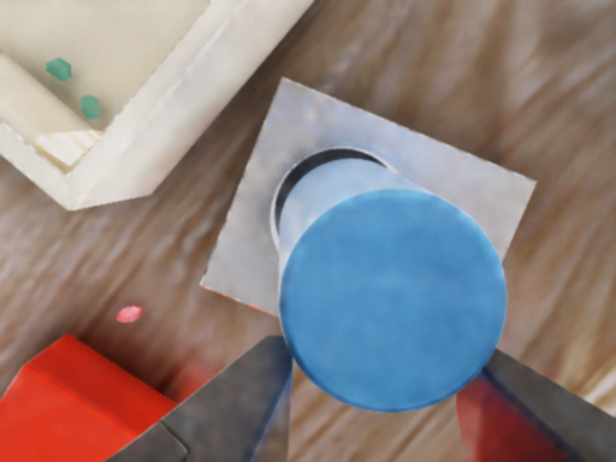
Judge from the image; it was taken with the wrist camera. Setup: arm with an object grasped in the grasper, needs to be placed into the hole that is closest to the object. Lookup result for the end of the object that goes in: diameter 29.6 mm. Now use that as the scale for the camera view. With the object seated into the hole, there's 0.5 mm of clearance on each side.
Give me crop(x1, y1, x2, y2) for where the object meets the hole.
crop(170, 30, 500, 360)
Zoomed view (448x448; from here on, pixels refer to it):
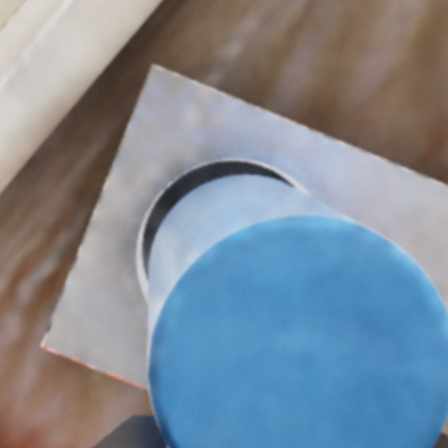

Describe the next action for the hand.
Tilt the object's rear end 3.2 degrees to the left and 3.6 degrees toward the top of the picture, pivoting on its leading end. Move the object 1.6 mm to the left and 1.8 mm toward the top of the picture. Then slide it straight in.

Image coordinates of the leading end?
(244, 270)

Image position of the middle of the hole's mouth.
(233, 257)

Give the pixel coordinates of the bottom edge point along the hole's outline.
(233, 355)

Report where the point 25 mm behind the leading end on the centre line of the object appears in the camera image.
(263, 301)

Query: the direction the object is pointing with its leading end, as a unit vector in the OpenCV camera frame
[-0.04, -0.16, 0.99]

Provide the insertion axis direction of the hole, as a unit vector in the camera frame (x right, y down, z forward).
[0.02, -0.10, 1.00]

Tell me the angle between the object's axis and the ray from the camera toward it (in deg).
10.6

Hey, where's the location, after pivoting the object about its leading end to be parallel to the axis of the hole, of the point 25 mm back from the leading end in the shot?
(252, 289)

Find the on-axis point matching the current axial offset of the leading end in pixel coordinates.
(234, 258)
